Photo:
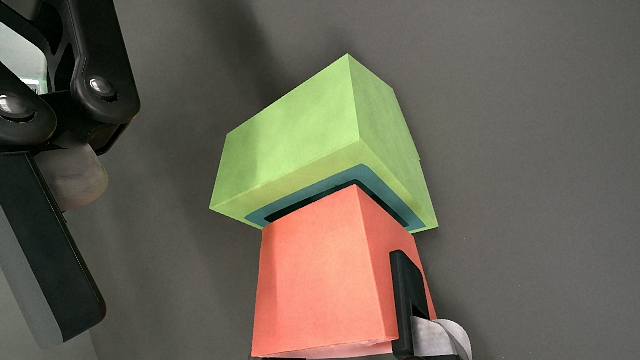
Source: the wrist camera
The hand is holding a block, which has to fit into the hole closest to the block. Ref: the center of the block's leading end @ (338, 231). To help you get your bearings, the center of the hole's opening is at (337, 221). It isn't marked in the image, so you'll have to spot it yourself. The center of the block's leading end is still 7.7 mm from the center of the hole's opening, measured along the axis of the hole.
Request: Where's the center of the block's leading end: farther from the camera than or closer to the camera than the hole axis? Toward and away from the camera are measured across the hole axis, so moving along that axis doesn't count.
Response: Closer
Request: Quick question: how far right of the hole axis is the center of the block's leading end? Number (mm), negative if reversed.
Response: -0.1
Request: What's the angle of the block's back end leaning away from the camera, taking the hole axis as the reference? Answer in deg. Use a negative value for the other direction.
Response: -5
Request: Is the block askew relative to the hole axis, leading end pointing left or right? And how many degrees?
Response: 0°
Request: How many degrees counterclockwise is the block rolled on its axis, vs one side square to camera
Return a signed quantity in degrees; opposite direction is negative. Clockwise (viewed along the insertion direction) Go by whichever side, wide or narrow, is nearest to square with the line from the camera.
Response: 32
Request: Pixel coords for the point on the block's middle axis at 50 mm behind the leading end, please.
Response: (345, 336)
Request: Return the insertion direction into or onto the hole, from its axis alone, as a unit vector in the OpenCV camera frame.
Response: [-0.02, -0.83, 0.55]
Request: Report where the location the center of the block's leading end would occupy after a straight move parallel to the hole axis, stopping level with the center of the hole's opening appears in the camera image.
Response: (337, 218)
